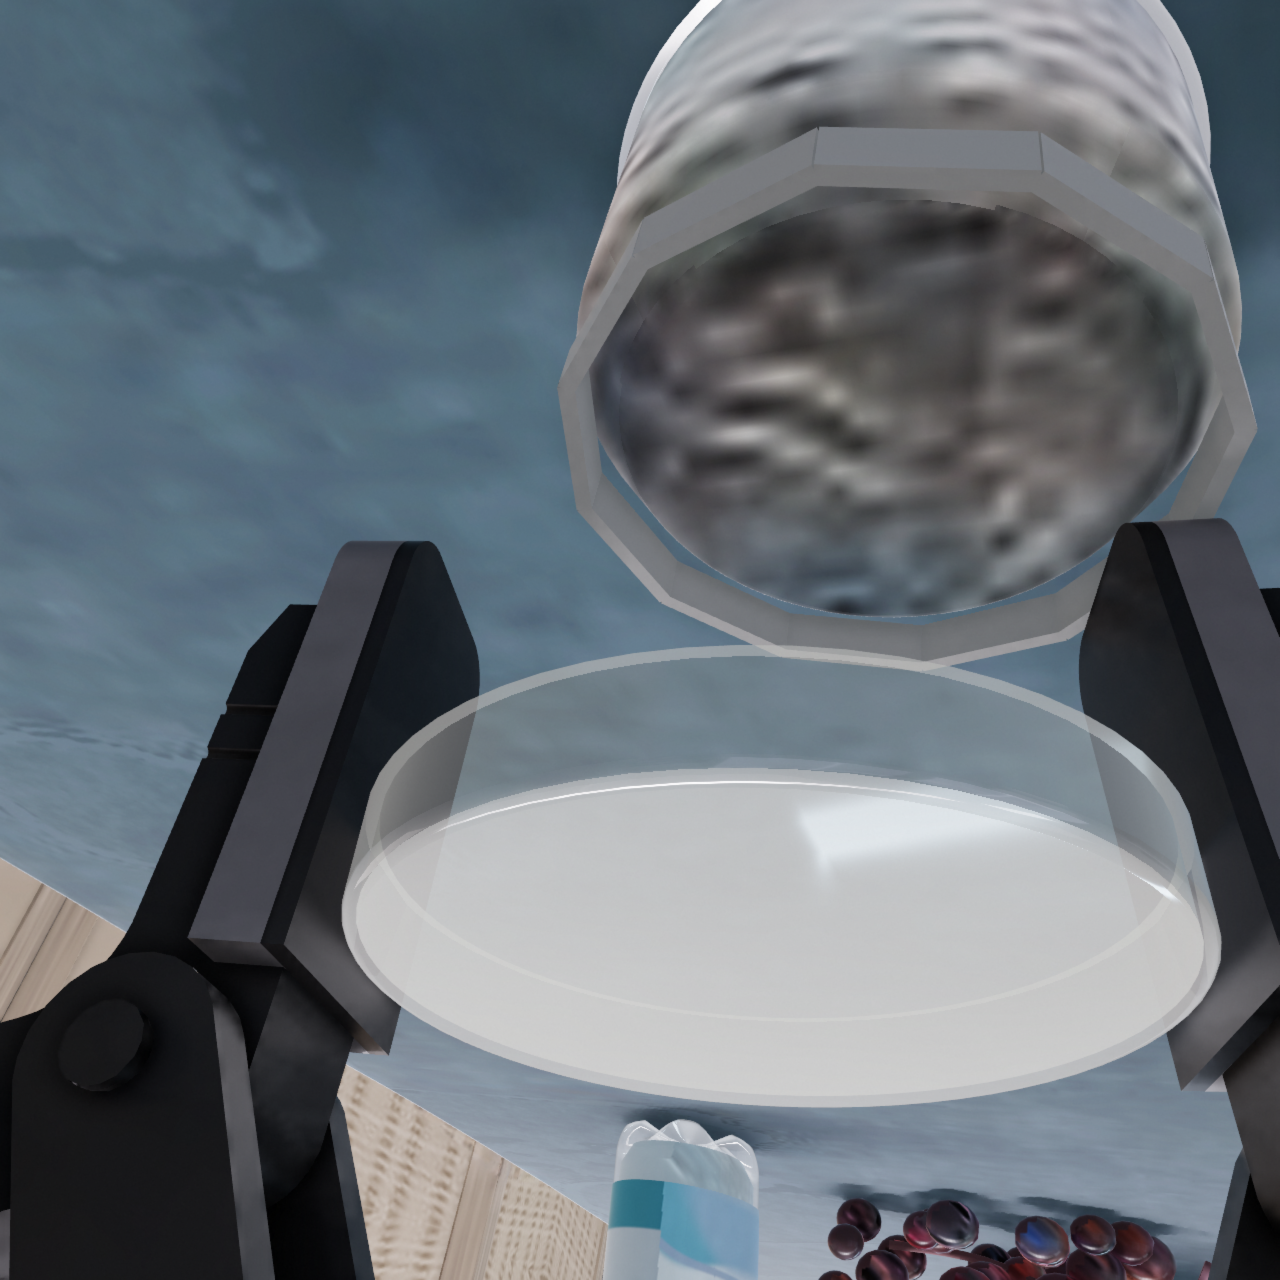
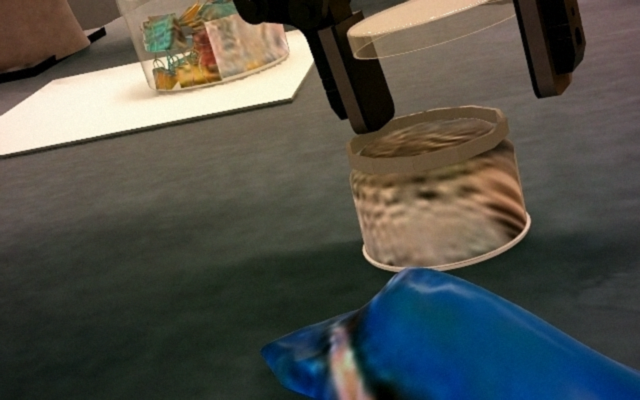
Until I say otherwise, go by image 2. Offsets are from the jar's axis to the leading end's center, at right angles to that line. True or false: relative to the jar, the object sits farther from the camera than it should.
True

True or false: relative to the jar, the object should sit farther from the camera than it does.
False

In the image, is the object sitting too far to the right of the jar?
Yes

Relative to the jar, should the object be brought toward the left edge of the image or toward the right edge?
It should be brought toward the left edge.

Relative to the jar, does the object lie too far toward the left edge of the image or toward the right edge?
It lies too far toward the right edge.

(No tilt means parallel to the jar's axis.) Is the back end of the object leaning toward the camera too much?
No

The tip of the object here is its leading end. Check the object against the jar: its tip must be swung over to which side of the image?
Left

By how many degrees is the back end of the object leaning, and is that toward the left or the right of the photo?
5°, toward the left.
